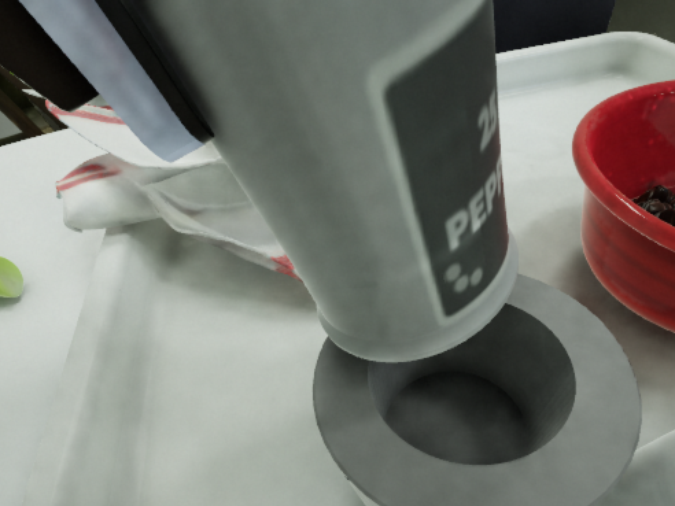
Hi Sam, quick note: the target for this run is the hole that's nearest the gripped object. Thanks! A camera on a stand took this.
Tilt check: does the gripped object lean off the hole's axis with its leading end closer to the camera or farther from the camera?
Farther
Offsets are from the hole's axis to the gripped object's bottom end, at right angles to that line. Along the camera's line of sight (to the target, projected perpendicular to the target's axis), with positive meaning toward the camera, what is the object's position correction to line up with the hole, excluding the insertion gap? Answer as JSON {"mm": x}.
{"mm": 13.3}
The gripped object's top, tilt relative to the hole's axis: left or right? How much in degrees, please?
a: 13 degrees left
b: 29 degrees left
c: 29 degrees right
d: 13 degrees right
a
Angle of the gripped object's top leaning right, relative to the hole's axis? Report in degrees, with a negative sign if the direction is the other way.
-13
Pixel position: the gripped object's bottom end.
(411, 279)
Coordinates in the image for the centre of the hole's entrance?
(468, 367)
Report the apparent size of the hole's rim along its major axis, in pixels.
209
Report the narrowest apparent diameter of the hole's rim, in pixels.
167
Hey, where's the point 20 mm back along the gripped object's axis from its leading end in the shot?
(382, 195)
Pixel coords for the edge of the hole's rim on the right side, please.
(574, 374)
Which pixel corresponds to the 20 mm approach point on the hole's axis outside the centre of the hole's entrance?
(481, 306)
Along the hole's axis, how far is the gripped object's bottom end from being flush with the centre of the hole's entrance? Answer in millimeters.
14.8 mm
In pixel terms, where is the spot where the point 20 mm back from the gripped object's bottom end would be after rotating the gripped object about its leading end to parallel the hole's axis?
(408, 187)
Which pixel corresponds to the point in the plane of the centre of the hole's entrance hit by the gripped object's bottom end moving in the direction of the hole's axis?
(412, 323)
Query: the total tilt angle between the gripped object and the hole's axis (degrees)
14
